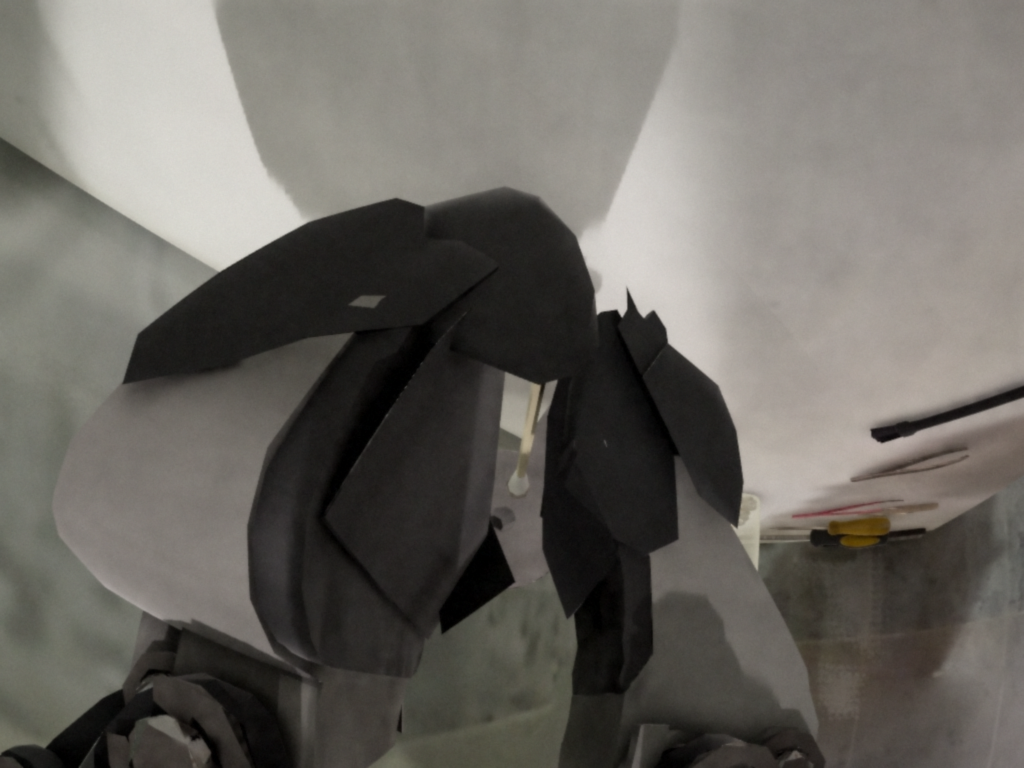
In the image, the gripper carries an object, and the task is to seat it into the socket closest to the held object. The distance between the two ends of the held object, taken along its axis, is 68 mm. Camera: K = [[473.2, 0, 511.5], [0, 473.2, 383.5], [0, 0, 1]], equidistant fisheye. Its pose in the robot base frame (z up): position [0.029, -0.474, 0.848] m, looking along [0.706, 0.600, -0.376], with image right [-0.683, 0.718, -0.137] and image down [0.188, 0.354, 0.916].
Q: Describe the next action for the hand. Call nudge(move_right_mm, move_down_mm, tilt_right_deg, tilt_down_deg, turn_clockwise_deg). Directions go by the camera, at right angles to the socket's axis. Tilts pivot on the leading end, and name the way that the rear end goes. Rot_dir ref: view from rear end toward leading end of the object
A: nudge(-0.9, 4.8, 5, 10, 0)

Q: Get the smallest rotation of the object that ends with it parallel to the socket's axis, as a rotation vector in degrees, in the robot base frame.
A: [-5, 8, -6]

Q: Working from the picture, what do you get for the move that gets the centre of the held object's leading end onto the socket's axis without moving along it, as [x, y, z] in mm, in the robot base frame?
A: [0.1, -0.2, 4.9]

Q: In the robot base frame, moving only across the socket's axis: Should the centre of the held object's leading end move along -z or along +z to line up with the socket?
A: +z
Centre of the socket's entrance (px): [503, 518]
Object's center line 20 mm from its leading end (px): [523, 460]
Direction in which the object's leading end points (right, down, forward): [-0.06, 0.52, 0.85]

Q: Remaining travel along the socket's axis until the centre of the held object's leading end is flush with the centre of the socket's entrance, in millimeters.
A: Can't tell exactly from nearly end-on: probably 13 to 27 mm. A side view would help.
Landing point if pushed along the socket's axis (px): [506, 501]
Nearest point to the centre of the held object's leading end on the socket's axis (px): [513, 511]
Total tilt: 11 degrees
